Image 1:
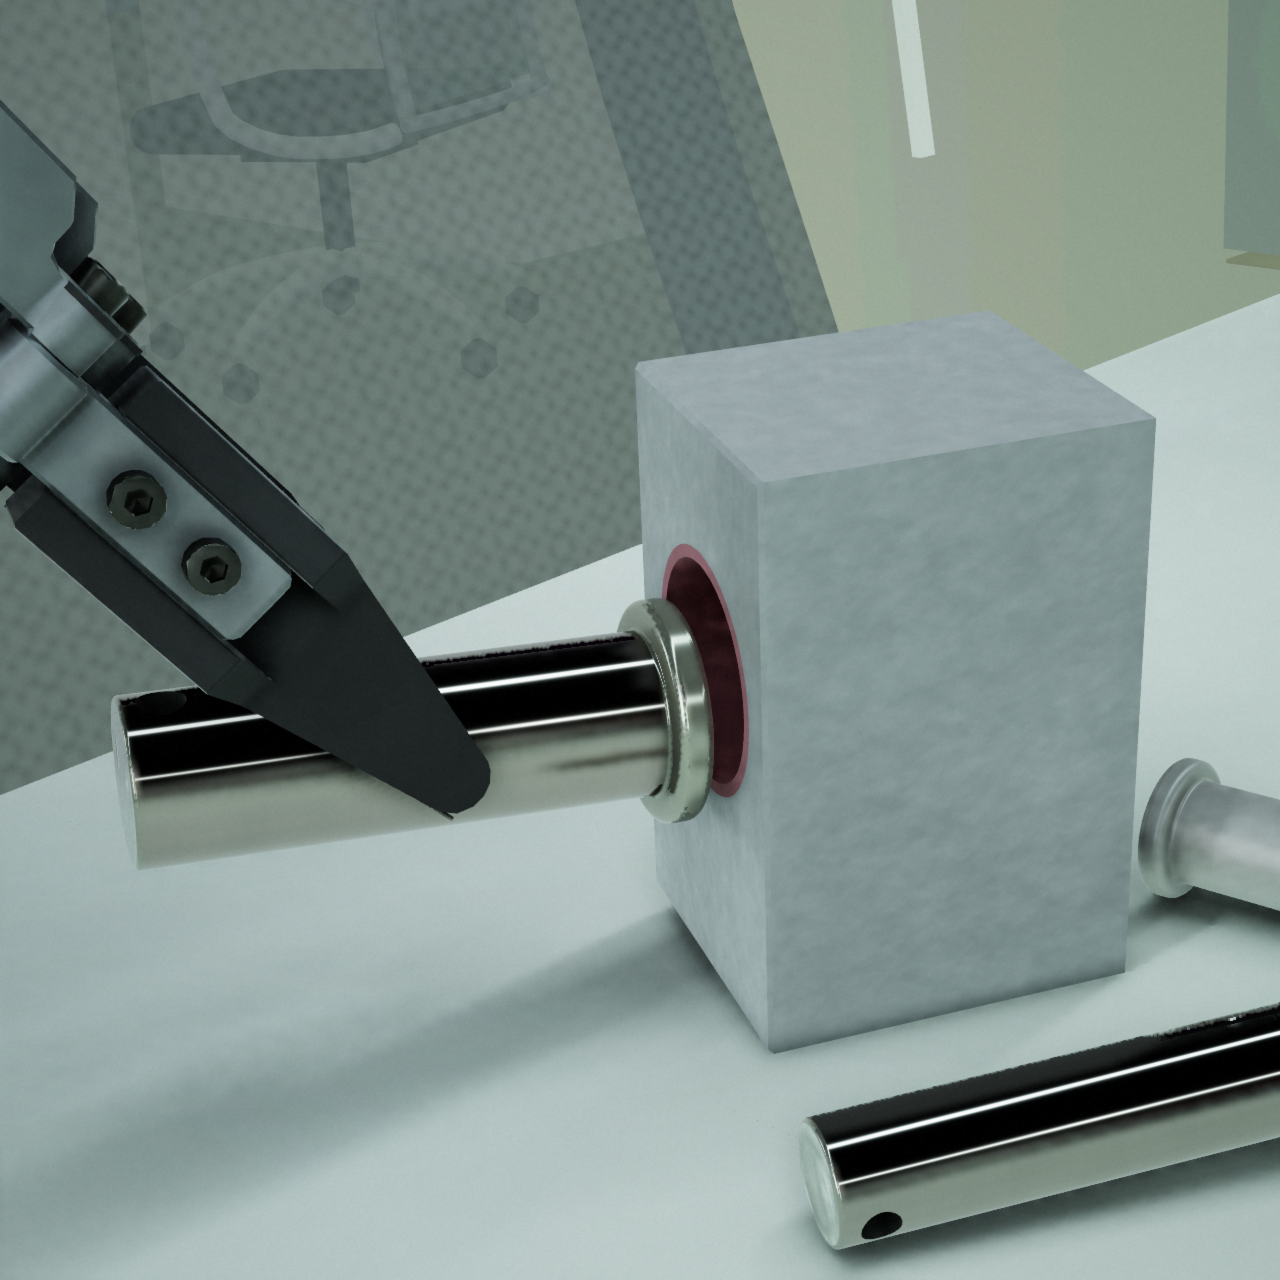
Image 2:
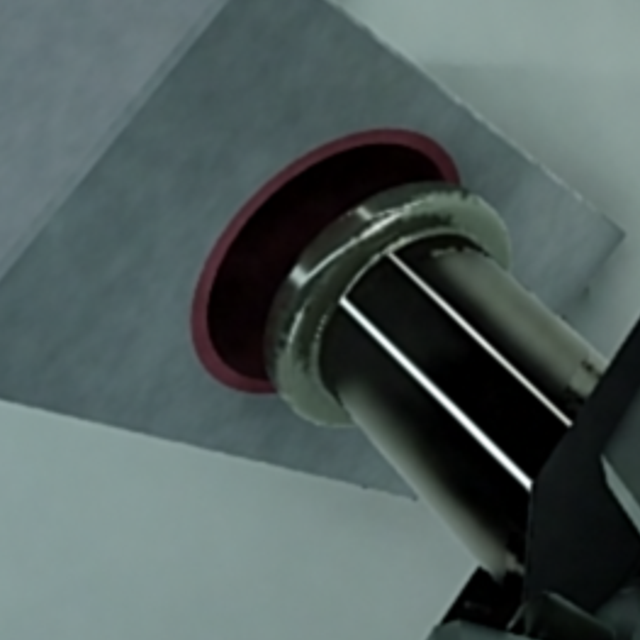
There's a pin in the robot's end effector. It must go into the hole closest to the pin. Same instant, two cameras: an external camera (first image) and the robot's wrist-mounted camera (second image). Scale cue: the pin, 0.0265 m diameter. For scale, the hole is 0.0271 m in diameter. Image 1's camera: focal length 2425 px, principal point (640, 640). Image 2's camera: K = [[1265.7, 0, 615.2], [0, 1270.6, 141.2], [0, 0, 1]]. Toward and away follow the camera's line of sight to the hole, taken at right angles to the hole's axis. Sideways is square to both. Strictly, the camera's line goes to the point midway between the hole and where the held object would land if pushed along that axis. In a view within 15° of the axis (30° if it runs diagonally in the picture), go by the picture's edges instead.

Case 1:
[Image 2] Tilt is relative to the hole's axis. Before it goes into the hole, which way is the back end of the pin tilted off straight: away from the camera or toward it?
The back end is tilted 3° toward the camera.

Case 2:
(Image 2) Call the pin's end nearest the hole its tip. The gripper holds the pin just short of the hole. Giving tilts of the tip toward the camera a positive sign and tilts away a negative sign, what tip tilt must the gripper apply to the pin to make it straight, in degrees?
+3°

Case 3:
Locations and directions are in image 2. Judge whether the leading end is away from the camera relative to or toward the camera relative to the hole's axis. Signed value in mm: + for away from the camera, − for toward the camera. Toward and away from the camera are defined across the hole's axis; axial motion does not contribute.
+4.1
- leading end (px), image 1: (678, 708)
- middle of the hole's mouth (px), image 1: (703, 670)
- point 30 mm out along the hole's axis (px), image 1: (456, 716)
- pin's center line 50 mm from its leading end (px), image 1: (256, 765)
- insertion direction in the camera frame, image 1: [0.95, -0.17, 0.27]
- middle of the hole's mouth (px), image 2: (336, 265)
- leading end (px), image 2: (382, 294)
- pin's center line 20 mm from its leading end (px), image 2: (506, 420)
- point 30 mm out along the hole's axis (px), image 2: (538, 465)
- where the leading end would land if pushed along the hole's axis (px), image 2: (362, 275)
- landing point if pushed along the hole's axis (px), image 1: (705, 703)
